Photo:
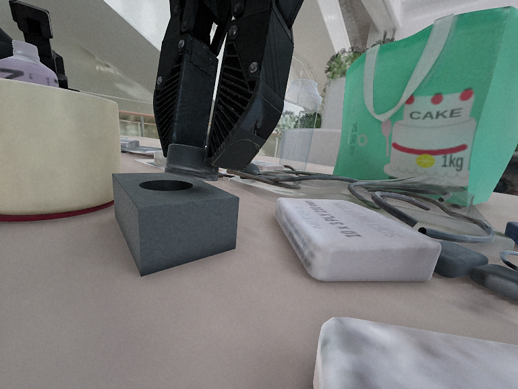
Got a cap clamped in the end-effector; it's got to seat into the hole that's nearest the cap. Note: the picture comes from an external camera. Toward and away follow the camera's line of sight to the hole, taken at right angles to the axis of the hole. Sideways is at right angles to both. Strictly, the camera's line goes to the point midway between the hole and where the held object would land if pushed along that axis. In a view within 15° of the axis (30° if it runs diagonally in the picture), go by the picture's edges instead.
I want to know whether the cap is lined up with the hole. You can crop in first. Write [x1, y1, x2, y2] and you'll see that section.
[70, 100, 280, 310]
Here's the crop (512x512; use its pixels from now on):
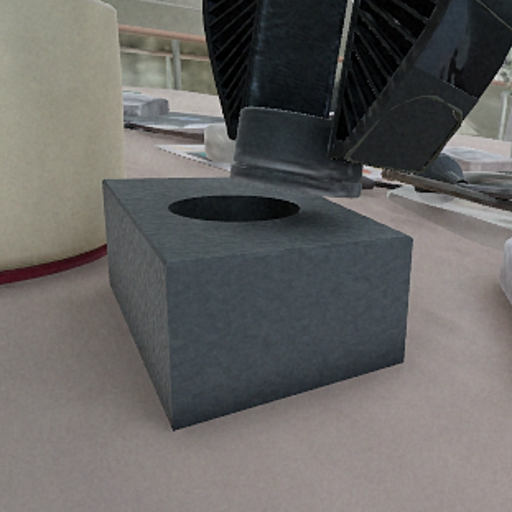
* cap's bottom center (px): (297, 188)
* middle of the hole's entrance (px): (237, 207)
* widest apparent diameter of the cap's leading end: 132 px
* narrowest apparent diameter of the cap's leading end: 9 px
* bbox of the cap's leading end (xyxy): [229, 178, 360, 198]
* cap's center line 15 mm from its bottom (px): (305, 127)
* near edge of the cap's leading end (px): (302, 194)
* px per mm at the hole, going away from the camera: 0.8
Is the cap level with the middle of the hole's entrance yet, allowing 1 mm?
no
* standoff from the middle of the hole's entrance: 8.5 mm
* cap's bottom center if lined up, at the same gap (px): (236, 175)
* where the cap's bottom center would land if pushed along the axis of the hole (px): (296, 222)
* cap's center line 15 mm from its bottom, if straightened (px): (298, 126)
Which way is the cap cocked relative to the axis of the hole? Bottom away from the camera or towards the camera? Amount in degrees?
towards, 6.3°
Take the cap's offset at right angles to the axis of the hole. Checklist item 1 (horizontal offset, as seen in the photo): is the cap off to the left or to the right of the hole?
Right
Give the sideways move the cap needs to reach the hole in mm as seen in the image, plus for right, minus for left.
-14.4 mm
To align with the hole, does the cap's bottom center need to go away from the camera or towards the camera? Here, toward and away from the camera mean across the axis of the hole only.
away
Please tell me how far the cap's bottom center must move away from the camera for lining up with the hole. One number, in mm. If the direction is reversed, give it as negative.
+16.0
